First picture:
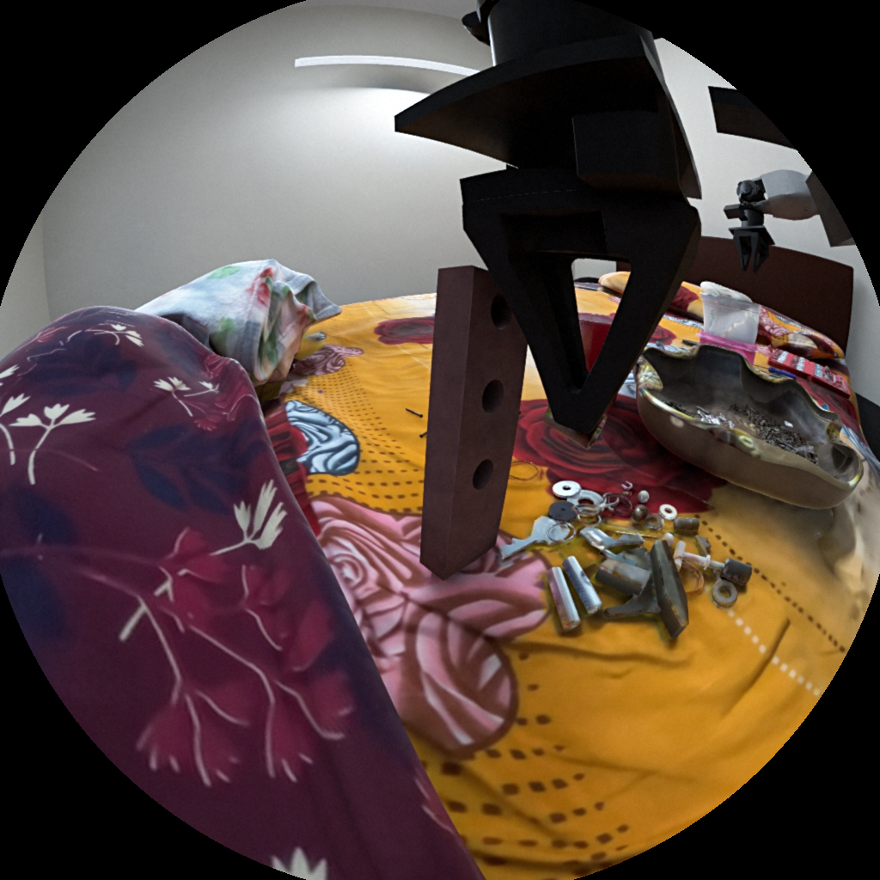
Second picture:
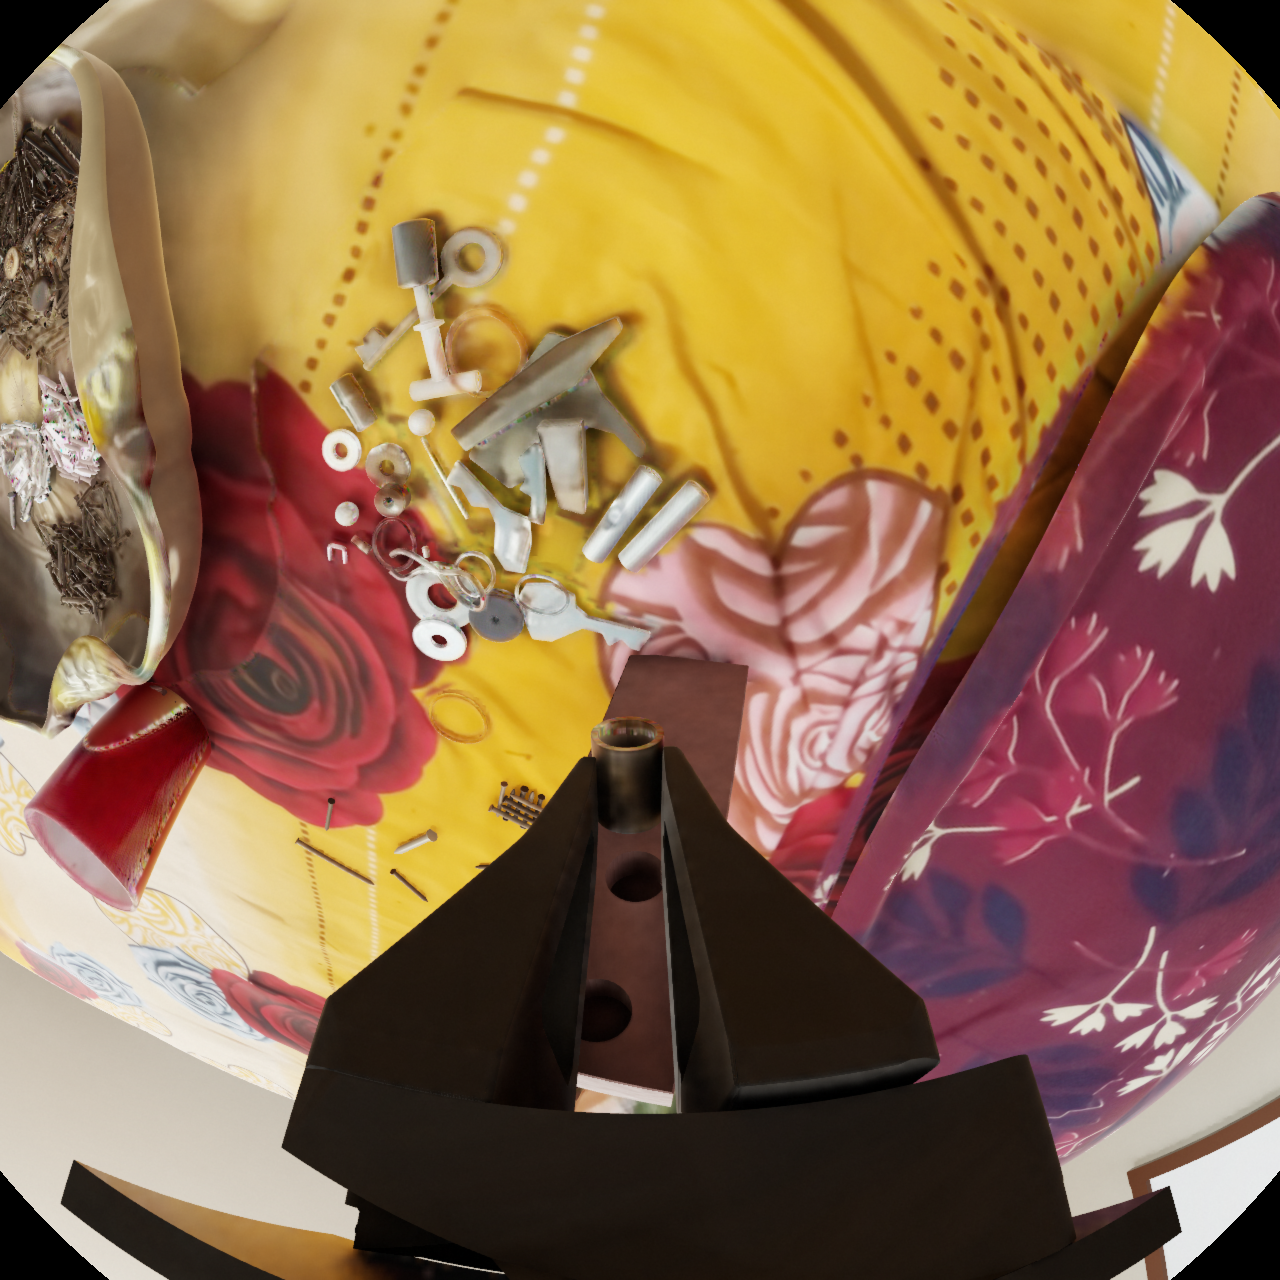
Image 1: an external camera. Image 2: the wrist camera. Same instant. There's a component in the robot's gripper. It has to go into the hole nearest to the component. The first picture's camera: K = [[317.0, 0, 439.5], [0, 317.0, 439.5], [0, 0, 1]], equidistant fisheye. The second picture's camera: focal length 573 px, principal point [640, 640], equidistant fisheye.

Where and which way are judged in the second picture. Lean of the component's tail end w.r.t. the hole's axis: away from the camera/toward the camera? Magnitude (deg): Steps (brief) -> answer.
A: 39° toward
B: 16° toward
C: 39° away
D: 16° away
Leading end at [630, 813]
10 mm back along its center line: [628, 774]
If it were straight, that would be at [628, 783]
The difference has a component of 9.6 px away from the camera
At about 3.59 px/mm, that's 9.6 / 3.59 = 2.7 mm
Its tail end leans asin(2.7 / 10) = 16° that way, so its leading end points toward the camera
=> D

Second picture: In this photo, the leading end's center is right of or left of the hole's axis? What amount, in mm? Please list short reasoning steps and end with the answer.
Leading end at [630, 813], hole at [636, 875]
Gap along the axis ≈ 30.2 mm
Pushed straight in, it lands at [634, 884]
Its miss has a component of 2.4 px left
Scale that way ≈ 3.89 px/mm
Offset = 2.4 / 3.89 = 0.6 mm
=> 0.6 mm left

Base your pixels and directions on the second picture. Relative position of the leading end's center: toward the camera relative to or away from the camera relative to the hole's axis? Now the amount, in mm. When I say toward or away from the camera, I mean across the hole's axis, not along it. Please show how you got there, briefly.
The second picture: leading end at [630, 813], hole at [636, 875]
The first picture: leading end at [554, 407], hole at [493, 397]
Let g be the gap along the axis, d the offset away from the second picture's camera, and s the offset to the right in the second picture
s ≈ -0.6 mm
In the second picture it looks 13.8 mm out along the axis: 0.53 g + 0.85 d = 13.8
In the first picture it looks 24.3 mm out along the axis: 0.82 g + 0.28 d - 0.5 s = 24.3
Solving: g = 30.1 mm, d = -2.6 mm
=> 2.6 mm toward
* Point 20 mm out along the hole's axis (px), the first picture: [531, 407]
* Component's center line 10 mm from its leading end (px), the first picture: [575, 419]
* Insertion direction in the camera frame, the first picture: [-0.69, -0.29, 0.66]
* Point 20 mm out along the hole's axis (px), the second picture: [633, 831]
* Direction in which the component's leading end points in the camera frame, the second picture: [0.02, 0.95, 0.33]
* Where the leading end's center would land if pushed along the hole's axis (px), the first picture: [493, 391]
